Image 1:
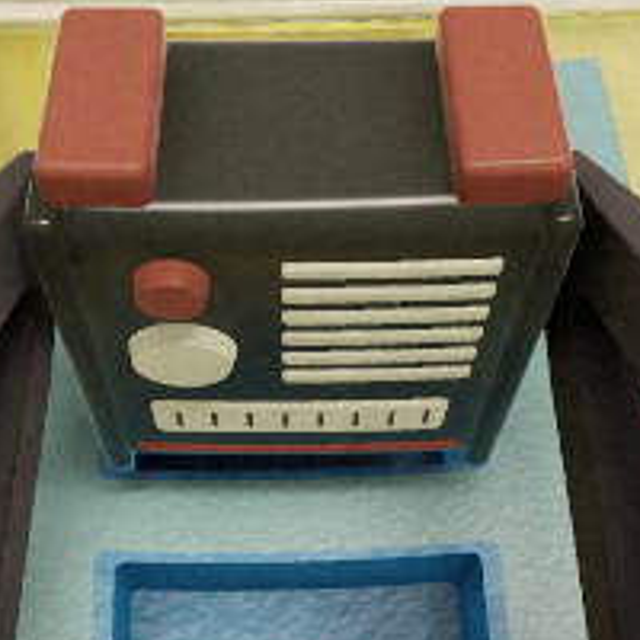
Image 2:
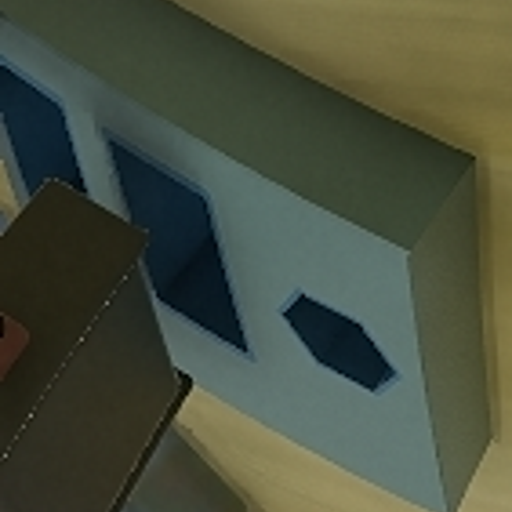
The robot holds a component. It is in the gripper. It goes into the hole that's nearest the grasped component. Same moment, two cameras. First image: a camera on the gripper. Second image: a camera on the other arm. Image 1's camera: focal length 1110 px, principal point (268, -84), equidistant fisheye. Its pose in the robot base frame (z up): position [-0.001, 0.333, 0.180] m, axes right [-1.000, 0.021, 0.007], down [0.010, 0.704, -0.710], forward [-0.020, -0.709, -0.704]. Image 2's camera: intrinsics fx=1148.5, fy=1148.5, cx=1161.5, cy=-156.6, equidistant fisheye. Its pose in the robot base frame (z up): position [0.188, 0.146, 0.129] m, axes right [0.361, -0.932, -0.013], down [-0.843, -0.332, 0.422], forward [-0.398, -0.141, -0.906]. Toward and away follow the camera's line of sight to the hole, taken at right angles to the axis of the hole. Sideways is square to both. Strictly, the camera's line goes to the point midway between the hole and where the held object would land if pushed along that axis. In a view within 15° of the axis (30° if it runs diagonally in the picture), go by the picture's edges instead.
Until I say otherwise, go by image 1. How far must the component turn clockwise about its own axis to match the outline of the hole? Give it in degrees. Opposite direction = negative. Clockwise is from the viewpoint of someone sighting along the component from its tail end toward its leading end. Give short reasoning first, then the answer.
Across its leading end, its midline runs from (117, 387) to (476, 384)
Matched to the hole, that would run from (117, 391) to (476, 380)
So it's rolled about 1° clockwise
Answer: -1
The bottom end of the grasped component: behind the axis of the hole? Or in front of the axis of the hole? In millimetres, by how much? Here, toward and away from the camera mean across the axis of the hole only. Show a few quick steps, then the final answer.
Image 1: leading end at (297, 390), hole at (292, 385)
Image 2: leading end at (127, 282), hole at (179, 253)
Let g be the gap along the axis, d the offset away from image 1's camera, and s the offset to the right in image 1
s ≈ 0.7 mm
In image 1 it looks -0.6 mm out along the axis: 0.36 g + 0.93 d - 0.01 s = -0.6
In image 2 it looks 12.3 mm out along the axis: 0.91 g - 0.19 d + 0.36 s = 12.3
Solving: g = 12.1 mm, d = -5.3 mm
Answer: 5.3 mm in front
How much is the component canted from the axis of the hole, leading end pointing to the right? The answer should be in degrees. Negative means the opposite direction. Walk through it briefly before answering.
Leading end at (297, 390)
50 mm back along its center line: (301, 175)
If it were straight, that would be at (312, 205)
The difference has a component of 12.9 px to the left
At about 10.37 px/mm, that's 12.9 / 10.37 = 1.2 mm
Its tail end leans asin(1.2 / 50) = 1° that way, so its leading end points to the right
Answer: +1
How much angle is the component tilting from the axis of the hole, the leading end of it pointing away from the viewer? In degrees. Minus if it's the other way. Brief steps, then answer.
If it were straight, the component would be seen about 21° from end-on
It's seen about 25° from end-on
Its tail end leans 25 - 21 = 4° away from the viewer, so its leading end points toward the viewer
Answer: -4
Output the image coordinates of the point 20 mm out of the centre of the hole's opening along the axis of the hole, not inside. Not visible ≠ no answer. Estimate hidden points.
(296, 331)
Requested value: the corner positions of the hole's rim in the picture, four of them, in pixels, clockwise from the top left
(125, 305), (452, 299), (471, 461), (117, 469)
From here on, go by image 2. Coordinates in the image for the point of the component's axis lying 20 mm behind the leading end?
(76, 355)
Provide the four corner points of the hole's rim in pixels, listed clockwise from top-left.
(107, 136), (206, 198), (250, 355), (157, 299)
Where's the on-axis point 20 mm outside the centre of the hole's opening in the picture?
(124, 322)
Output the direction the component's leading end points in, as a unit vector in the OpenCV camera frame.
[-0.06, -0.43, 0.90]
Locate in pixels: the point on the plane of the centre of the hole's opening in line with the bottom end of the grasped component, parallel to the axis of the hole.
(159, 242)
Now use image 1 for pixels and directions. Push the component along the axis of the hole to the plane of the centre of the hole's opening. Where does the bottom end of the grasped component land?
(295, 419)
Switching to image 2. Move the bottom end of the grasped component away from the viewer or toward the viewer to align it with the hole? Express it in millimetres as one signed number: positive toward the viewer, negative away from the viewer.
+3.1
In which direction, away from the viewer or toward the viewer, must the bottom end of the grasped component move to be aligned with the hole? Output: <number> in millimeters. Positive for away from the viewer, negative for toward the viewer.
-3.1
